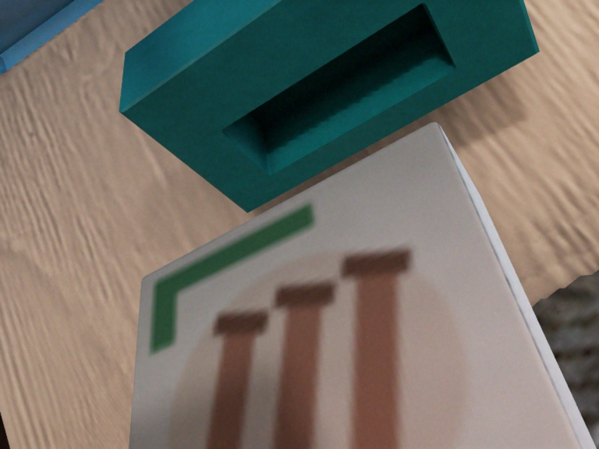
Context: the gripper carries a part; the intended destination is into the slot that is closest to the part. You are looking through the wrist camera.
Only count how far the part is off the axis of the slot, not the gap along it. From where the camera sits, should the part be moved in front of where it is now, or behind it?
behind

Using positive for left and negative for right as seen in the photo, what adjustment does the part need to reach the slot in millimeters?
-15.3 mm

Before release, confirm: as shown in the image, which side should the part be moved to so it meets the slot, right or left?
Right
